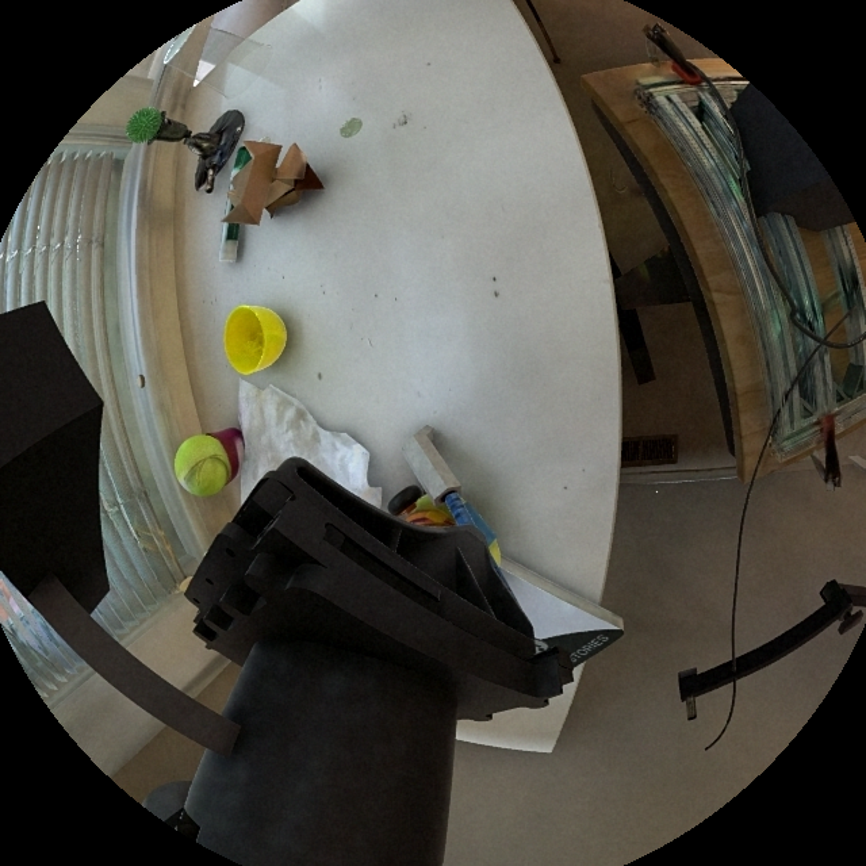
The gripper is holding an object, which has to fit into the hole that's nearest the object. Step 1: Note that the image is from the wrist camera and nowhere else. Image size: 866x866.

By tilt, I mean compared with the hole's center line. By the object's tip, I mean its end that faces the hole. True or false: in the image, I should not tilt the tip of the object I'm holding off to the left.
False
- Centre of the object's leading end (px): [451, 497]
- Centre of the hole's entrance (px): [448, 496]
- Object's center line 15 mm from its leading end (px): [462, 517]
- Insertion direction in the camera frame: [-0.47, -0.66, 0.58]
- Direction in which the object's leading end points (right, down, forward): [-0.37, -0.65, 0.66]
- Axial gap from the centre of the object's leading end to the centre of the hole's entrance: 1.6 mm
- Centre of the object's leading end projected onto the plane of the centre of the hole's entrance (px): [450, 495]
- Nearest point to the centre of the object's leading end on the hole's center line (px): [449, 498]
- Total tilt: 7°
